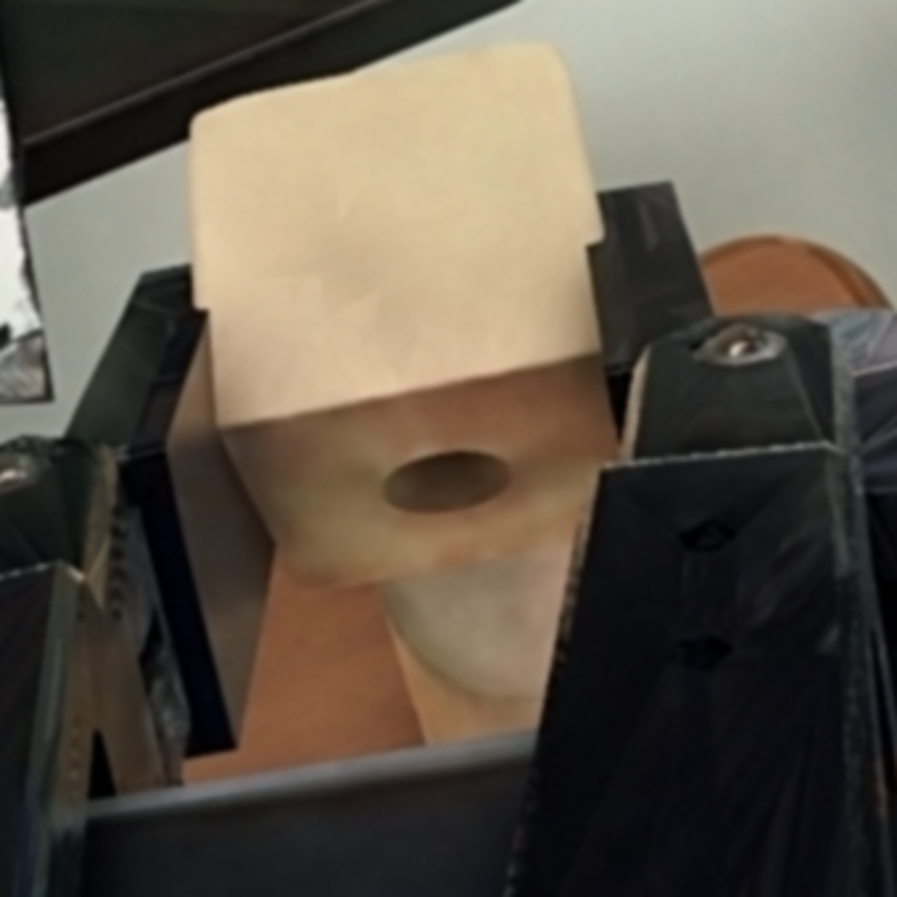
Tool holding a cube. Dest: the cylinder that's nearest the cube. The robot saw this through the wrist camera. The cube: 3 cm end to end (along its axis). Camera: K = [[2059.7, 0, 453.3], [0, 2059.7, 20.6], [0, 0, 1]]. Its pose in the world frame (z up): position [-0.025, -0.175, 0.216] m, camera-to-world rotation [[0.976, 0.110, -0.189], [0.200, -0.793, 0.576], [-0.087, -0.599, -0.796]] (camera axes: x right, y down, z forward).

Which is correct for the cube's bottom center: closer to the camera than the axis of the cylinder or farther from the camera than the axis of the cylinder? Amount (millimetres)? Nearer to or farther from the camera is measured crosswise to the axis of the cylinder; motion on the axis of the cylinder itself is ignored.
Farther, 3 mm
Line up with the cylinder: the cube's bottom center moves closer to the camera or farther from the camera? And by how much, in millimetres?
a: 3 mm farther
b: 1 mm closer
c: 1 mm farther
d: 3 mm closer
d
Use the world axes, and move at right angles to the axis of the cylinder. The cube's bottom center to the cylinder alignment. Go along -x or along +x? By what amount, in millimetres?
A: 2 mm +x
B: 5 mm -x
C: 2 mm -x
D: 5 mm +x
D
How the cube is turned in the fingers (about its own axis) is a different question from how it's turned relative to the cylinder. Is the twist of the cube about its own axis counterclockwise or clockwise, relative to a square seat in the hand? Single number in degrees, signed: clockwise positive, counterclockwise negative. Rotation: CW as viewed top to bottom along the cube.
-1
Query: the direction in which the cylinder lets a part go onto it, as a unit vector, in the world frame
[0.00, 0.00, -1.00]
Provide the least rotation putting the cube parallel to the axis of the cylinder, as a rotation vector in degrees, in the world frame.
[0, 4, 0]
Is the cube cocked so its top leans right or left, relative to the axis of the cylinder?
Left
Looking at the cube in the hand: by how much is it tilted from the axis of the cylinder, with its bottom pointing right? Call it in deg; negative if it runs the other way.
4
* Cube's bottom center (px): (455, 407)
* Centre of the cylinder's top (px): (530, 543)
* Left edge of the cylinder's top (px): (371, 570)
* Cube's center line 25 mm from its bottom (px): (402, 254)
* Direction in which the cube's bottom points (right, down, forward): [0.16, 0.60, 0.78]
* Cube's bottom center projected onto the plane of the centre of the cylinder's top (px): (477, 520)
